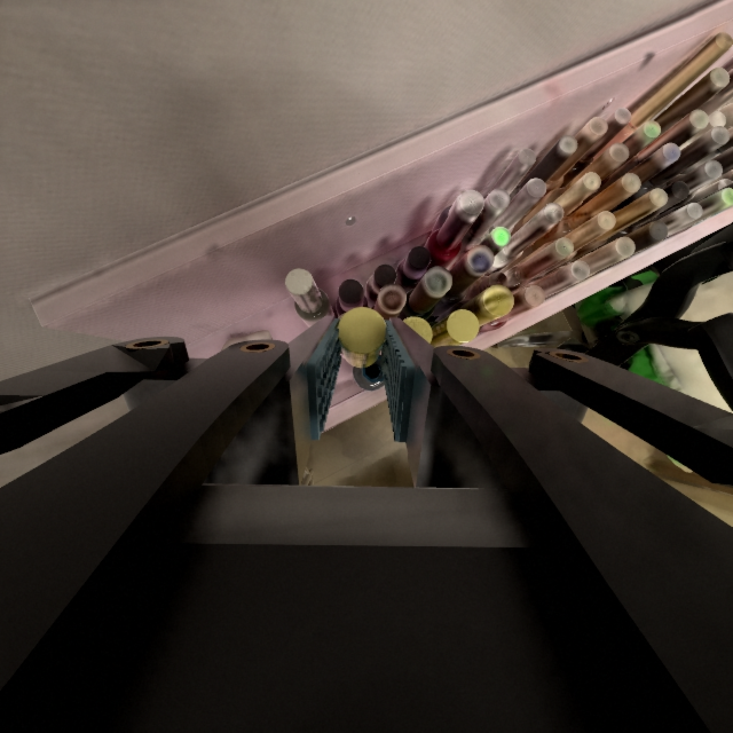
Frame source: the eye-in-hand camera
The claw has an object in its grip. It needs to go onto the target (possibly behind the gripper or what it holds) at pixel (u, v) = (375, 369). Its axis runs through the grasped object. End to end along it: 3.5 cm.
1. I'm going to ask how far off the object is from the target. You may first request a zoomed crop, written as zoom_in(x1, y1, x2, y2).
zoom_in(280, 280, 400, 400)
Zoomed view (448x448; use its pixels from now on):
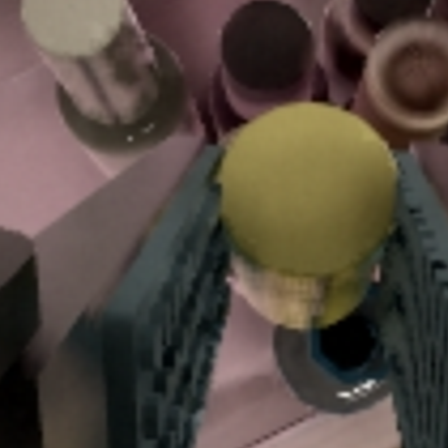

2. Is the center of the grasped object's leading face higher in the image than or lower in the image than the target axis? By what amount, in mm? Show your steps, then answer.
Leading end at [304, 260], target at [359, 334]
Gap along the axis ≈ 5.8 mm
Pushed straight on, it lands at [303, 265]
Its miss has a component of 68.3 px up in the image
Scale that way ≈ 6.37 px/mm
Offset = 68.3 / 6.37 = 10.7 mm
=> Higher, 10.7 mm

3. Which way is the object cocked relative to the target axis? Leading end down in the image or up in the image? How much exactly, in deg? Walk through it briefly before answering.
Leading end at [304, 260]
30 mm back along its center line: [308, 201]
If it were straight, that would be at [309, 226]
The difference has a component of 25.9 px up in the image
At about 8.51 px/mm, that's 25.9 / 8.51 = 3.0 mm
Its rear end leans asin(3.0 / 30) = 6° that way, so its leading end points down in the image
=> Down, 6 degrees

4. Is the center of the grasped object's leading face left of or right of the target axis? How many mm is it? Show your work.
Leading end at [304, 260], target at [359, 334]
Gap along the axis ≈ 5.8 mm
Pushed straight on, it lands at [303, 265]
Its miss has a component of 55.2 px left
Scale that way ≈ 6.38 px/mm
Offset = 55.2 / 6.38 = 8.7 mm
=> Left, 8.7 mm
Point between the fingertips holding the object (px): [307, 237]
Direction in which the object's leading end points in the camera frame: [-0.04, 0.16, 0.99]
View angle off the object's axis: 13 degrees
